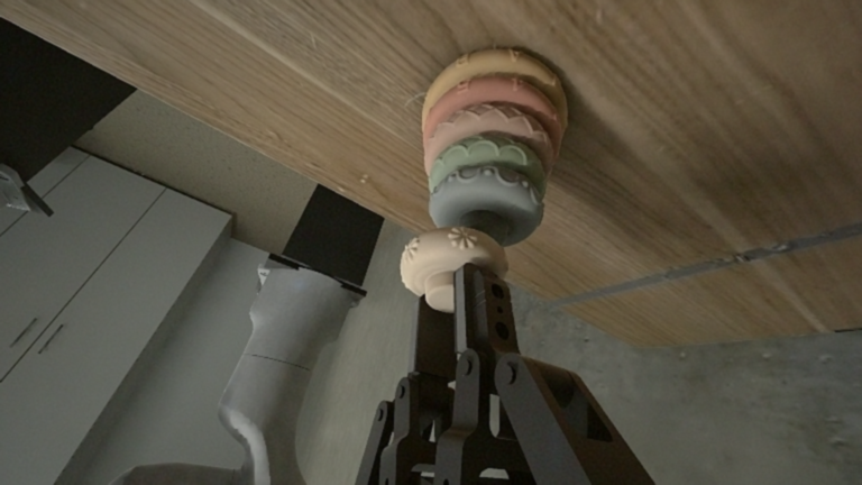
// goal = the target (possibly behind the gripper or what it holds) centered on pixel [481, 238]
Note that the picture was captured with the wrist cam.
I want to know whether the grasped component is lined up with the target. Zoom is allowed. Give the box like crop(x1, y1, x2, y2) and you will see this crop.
crop(390, 200, 540, 350)
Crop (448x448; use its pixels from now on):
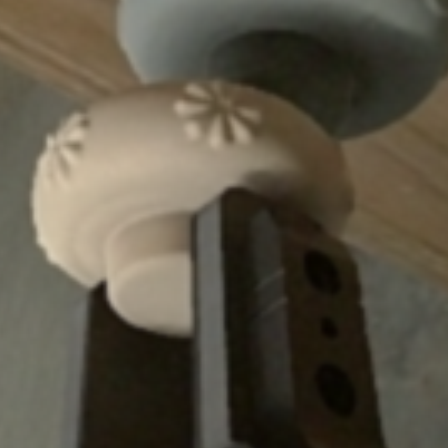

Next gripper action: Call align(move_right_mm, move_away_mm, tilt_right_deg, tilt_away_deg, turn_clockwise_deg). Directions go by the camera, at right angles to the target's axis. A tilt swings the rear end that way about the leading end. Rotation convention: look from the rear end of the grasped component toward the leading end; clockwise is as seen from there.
align(13.1, -0.6, -9, 7, 0)

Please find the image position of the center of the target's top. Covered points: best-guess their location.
(273, 114)

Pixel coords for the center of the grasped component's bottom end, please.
(189, 163)

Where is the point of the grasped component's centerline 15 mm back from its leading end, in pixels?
(189, 238)

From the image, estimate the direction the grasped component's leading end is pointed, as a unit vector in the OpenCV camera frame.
[0.04, -0.78, 0.62]

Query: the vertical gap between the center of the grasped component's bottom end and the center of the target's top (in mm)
12.1

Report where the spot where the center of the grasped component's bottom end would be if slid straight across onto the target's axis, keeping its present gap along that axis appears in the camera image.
(266, 173)

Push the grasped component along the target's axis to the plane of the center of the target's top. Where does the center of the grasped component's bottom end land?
(199, 105)
